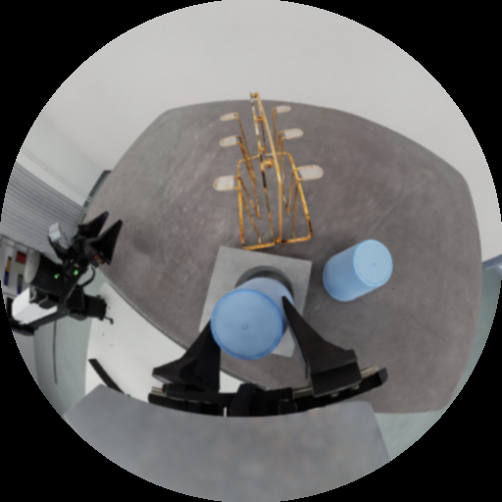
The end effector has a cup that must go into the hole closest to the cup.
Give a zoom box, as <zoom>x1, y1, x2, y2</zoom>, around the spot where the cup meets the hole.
<zoom>170, 220, 330, 380</zoom>
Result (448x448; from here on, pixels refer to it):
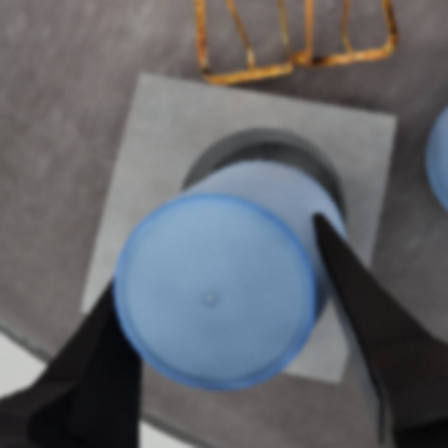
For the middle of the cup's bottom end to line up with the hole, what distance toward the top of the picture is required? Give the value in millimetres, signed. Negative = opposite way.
18
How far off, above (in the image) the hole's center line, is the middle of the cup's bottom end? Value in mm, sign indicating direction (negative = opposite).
-18
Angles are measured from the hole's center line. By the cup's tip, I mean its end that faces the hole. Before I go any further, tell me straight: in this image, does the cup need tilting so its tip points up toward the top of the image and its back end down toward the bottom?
No
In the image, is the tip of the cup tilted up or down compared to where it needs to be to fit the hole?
up
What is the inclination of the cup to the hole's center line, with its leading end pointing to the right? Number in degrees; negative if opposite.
0
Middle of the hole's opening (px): (260, 211)
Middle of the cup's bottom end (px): (258, 247)
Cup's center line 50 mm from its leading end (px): (242, 263)
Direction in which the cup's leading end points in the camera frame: [0.18, 0.20, 0.96]
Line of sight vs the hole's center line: 7°
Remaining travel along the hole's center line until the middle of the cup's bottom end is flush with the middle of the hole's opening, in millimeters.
Can't tell exactly from nearly end-on: about 2 to 28 mm. A look from the side would help.
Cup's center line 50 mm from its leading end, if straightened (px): (241, 251)
